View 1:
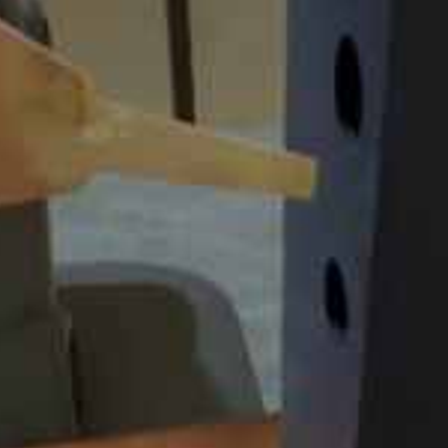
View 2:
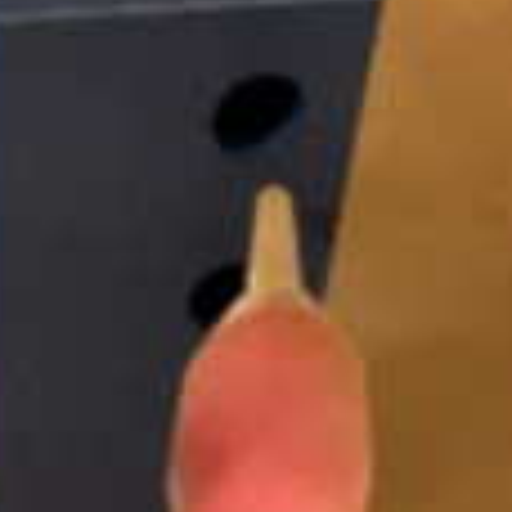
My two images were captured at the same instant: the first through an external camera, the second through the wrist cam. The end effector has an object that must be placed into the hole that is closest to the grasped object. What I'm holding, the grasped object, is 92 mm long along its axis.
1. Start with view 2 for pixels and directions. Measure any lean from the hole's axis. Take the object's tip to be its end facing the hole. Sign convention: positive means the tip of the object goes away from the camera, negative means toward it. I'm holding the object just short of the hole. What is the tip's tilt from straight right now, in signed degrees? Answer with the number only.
12
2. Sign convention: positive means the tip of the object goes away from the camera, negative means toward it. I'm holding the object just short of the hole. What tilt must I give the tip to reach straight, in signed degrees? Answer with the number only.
-12
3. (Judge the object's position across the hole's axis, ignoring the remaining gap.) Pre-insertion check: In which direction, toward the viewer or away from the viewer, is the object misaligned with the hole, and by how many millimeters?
Away from the viewer, 7 mm
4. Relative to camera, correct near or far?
Near
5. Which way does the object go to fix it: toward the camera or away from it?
Toward the camera, 7 mm.
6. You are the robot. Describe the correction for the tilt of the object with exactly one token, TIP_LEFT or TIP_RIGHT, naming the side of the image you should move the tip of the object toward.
TIP_LEFT
